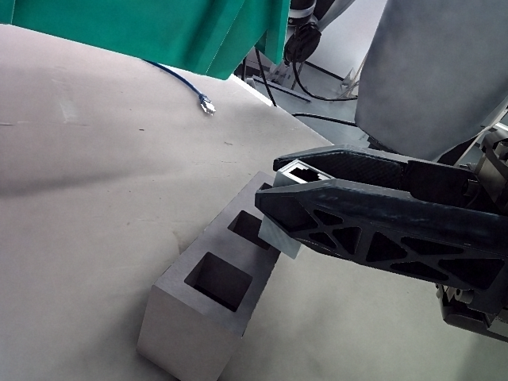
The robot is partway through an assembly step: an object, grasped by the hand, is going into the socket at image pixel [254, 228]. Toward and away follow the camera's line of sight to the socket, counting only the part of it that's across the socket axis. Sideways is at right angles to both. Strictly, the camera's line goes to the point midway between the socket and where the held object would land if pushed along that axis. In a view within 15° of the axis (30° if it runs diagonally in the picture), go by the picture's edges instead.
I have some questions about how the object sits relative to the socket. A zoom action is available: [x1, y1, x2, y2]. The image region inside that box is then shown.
[180, 110, 390, 320]
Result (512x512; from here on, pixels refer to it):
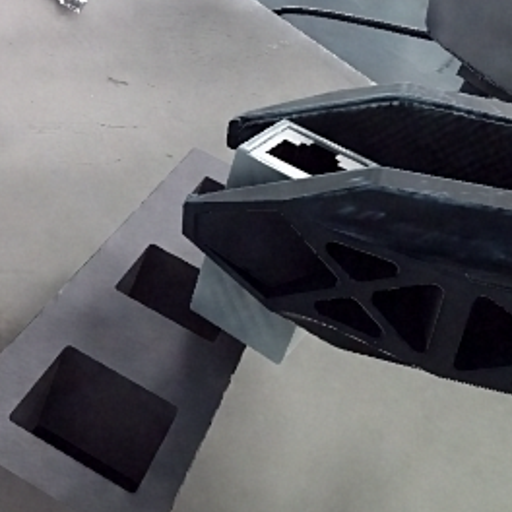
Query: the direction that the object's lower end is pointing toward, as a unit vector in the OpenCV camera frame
[-0.21, 0.81, 0.54]
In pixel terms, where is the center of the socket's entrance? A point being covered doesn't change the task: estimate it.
(180, 289)
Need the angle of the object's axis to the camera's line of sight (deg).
50°
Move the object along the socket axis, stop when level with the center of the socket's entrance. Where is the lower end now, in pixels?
(245, 330)
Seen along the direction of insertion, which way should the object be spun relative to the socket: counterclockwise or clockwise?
It should be spun counterclockwise.
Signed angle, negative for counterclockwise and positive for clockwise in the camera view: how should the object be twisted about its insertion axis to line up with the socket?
-13°
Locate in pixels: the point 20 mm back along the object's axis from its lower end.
(285, 230)
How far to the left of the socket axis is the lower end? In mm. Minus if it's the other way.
-14.5
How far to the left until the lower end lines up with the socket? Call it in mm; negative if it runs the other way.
14.5
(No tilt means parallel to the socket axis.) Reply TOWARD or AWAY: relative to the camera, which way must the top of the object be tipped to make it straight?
AWAY
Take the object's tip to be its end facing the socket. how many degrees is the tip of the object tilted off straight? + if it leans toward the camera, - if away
-3°
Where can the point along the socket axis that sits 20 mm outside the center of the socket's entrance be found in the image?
(218, 209)
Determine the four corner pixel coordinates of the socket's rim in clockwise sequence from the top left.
(151, 242), (241, 291), (213, 344), (113, 288)
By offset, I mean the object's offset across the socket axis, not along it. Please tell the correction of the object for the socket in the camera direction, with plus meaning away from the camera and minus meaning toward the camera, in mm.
+1.6 mm
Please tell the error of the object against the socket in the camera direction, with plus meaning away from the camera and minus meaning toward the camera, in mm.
-1.6 mm
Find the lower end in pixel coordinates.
(254, 315)
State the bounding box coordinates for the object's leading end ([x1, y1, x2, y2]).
[187, 269, 318, 368]
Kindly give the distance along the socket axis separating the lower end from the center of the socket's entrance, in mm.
4.0 mm
